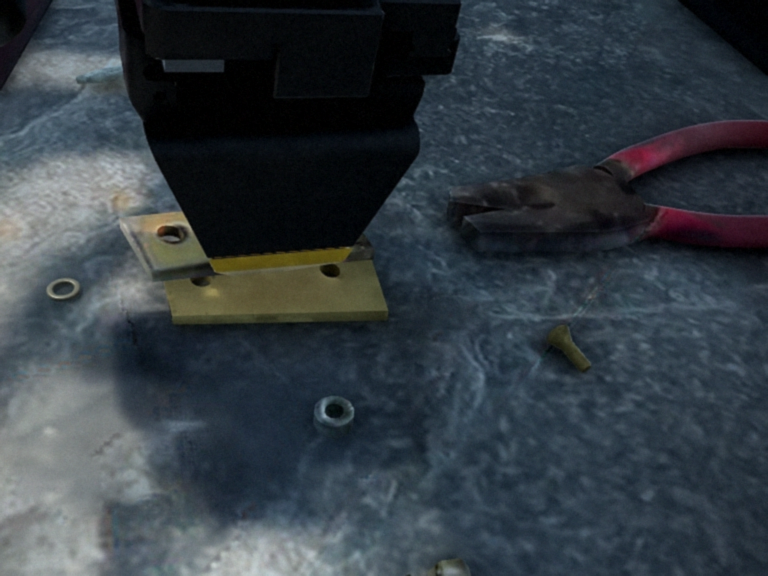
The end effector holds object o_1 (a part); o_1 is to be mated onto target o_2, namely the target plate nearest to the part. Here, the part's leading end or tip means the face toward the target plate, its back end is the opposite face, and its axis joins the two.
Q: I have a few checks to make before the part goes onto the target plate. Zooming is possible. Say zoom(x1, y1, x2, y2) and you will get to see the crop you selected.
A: zoom(0, 110, 430, 540)
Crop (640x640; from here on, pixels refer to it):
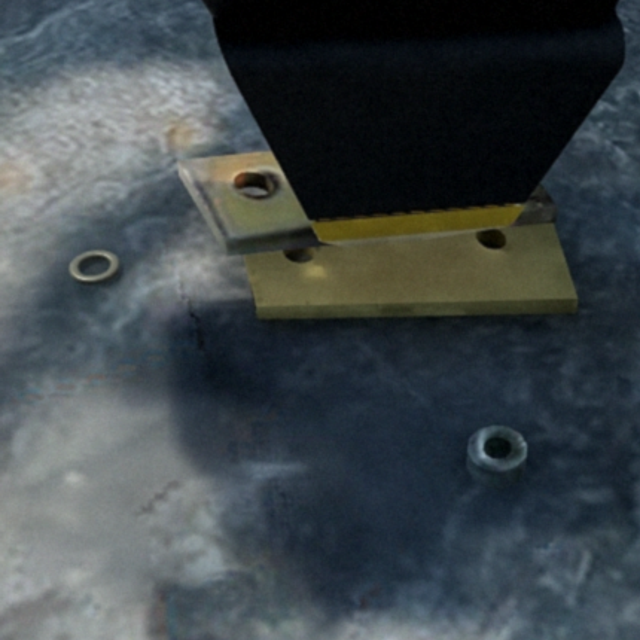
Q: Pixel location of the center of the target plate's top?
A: (405, 257)
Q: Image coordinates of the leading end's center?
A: (368, 198)
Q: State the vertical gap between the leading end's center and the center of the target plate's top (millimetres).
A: 15.9
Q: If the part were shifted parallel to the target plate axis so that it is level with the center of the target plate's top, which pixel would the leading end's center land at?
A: (369, 258)
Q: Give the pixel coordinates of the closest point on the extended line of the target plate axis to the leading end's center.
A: (405, 197)
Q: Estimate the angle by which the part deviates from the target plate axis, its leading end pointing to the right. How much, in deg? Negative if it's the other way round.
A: -1
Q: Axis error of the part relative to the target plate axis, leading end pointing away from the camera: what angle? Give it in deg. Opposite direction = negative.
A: 0
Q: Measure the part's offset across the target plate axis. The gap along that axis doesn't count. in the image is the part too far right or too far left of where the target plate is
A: too far left
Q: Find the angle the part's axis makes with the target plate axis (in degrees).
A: 1
